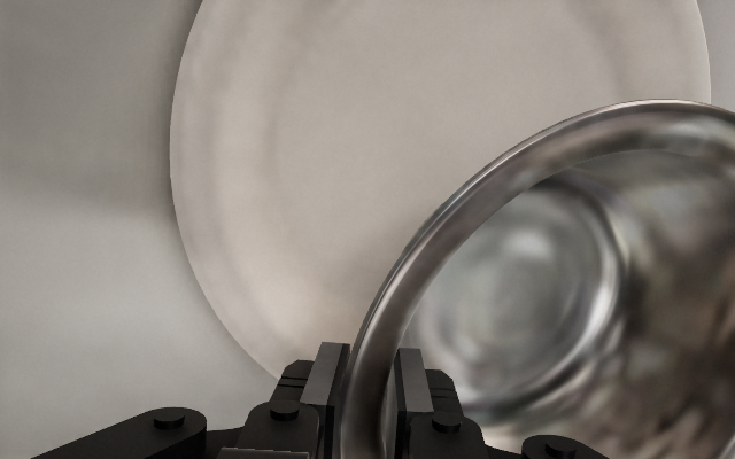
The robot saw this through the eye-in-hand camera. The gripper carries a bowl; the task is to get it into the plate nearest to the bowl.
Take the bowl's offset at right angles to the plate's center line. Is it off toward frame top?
No
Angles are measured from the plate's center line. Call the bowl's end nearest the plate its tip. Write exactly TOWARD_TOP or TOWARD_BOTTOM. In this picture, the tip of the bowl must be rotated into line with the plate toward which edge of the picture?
TOWARD_BOTTOM
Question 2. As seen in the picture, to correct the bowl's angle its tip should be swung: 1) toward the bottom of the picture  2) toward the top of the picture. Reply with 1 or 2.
1
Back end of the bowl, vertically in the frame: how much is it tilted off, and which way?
7°, down
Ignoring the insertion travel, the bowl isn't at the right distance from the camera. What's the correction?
Bring it closer to the camera.
